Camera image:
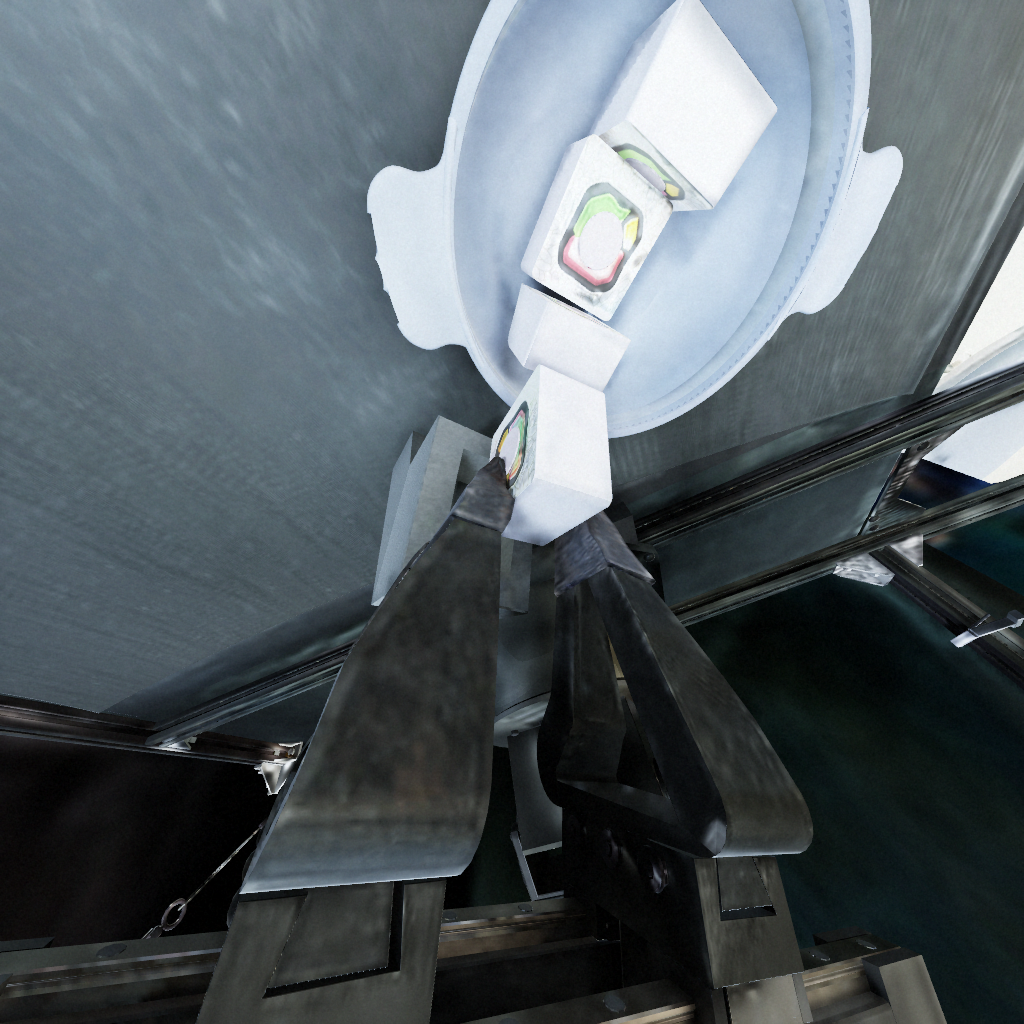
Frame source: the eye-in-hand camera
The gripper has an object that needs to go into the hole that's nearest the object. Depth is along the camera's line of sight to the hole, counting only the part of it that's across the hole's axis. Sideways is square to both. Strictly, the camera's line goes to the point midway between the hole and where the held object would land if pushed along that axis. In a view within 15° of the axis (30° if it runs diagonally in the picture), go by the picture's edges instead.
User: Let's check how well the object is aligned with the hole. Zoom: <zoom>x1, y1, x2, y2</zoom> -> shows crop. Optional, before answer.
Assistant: <zoom>370, 350, 620, 600</zoom>
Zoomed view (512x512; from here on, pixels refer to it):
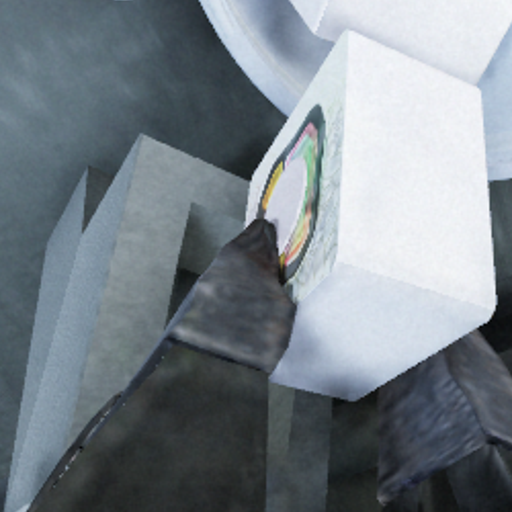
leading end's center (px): (297, 286)
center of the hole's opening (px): (237, 324)
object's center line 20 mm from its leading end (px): (354, 228)
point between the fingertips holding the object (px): (342, 265)
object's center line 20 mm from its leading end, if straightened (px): (366, 233)
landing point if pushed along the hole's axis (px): (280, 300)
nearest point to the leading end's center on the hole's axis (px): (253, 311)

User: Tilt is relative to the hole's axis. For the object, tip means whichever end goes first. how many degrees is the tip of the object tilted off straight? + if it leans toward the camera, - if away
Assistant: -4°

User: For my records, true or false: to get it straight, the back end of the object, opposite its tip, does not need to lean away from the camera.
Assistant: False

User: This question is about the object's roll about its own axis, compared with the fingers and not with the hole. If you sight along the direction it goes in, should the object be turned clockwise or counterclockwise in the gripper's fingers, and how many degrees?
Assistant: Clockwise, 4 degrees

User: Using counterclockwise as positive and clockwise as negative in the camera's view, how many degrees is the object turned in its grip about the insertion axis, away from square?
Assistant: +4°

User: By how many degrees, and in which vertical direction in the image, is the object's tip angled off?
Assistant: 5° down

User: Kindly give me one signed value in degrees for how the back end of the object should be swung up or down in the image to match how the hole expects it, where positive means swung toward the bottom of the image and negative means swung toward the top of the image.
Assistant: +5°

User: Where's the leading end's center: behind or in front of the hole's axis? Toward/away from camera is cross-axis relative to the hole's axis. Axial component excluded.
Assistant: behind

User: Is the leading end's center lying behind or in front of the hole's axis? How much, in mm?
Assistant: behind, 10.8 mm

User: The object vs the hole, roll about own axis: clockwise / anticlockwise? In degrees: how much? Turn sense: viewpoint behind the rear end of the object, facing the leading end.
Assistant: anticlockwise, 1°

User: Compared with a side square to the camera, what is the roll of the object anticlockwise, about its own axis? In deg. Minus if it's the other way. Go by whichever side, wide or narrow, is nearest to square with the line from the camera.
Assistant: 33
